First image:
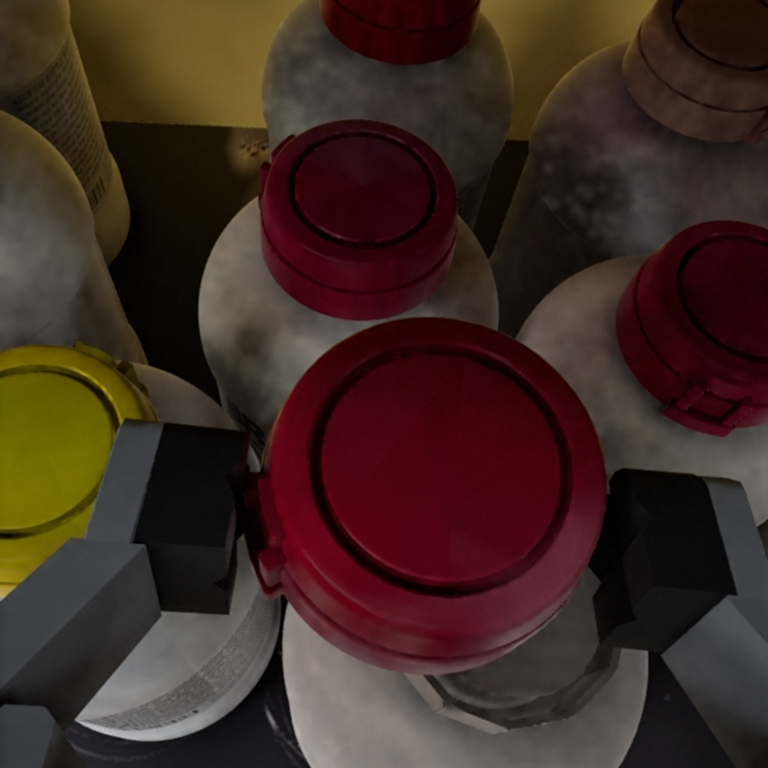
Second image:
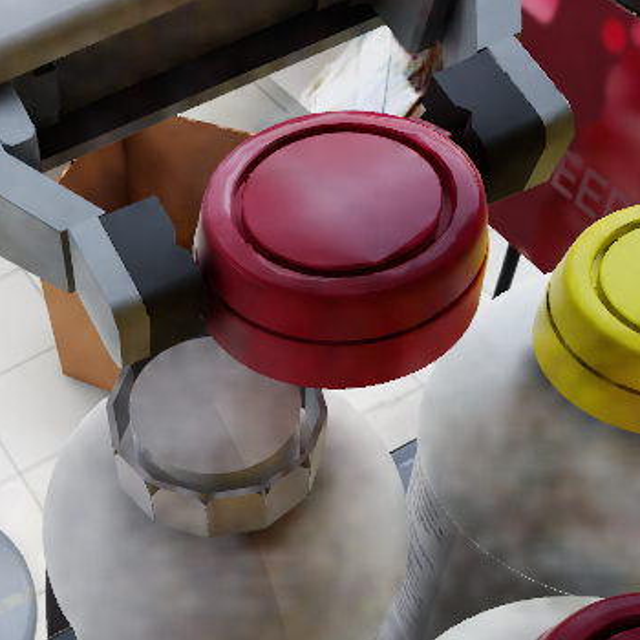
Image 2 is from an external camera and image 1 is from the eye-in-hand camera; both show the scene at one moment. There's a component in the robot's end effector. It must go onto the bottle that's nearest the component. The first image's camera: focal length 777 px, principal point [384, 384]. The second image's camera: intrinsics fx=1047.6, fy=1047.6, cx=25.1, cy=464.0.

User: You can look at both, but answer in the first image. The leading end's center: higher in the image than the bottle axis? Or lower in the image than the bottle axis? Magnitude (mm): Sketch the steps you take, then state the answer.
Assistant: Leading end at [413, 508], bottle at [513, 596]
Gap along the axis ≈ 26.4 mm
Pushed straight on, it lands at [393, 556]
Its miss has a component of 37.4 px toward the top of the picture
Scale that way ≈ 6.02 px/mm
Offset = 37.4 / 6.02 = 6.2 mm
=> 6.2 mm higher

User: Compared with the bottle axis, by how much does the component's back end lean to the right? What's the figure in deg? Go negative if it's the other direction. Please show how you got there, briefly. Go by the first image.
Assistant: Leading end at [413, 508]
10 mm back along its center line: [423, 484]
If it were straight, that would be at [423, 483]
The difference has a component of 0.7 px to the right
At about 7.87 px/mm, that's 0.7 / 7.87 = 0.1 mm
Its back end leans asin(0.1 / 10) = 1° that way, so its leading end points to the left
=> +1

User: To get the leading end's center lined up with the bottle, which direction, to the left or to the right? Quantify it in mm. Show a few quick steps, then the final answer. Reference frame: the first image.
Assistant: Leading end at [413, 508], bottle at [513, 596]
Gap along the axis ≈ 26.4 mm
Pushed straight on, it lands at [393, 556]
Its miss has a component of 118.9 px to the left
Scale that way ≈ 5.92 px/mm
Offset = 118.9 / 5.92 = 20.1 mm
=> 20.1 mm right

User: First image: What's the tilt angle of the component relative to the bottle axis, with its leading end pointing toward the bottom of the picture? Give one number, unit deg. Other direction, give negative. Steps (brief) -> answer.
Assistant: Leading end at [413, 508]
10 mm back along its center line: [423, 484]
If it were straight, that would be at [423, 483]
The difference has a component of 0.6 px toward the bottom of the picture
At about 7.53 px/mm, that's 0.6 / 7.53 = 0.1 mm
Its back end leans asin(0.1 / 10) = 1° that way, so its leading end points toward the top of the picture
=> -1
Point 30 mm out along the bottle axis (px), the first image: [568, 549]
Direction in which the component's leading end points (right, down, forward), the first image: [-0.10, 0.44, 0.89]
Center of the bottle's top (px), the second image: [213, 402]
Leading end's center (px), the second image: [338, 277]
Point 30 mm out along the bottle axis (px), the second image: [207, 291]
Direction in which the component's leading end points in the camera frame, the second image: [0.19, 0.54, 0.82]
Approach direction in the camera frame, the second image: [0.18, 0.54, 0.82]
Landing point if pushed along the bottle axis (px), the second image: [328, 377]

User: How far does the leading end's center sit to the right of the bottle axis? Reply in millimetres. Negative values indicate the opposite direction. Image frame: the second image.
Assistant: +20.2

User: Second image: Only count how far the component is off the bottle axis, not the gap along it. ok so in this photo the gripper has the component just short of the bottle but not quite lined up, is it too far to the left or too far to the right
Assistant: too far to the right
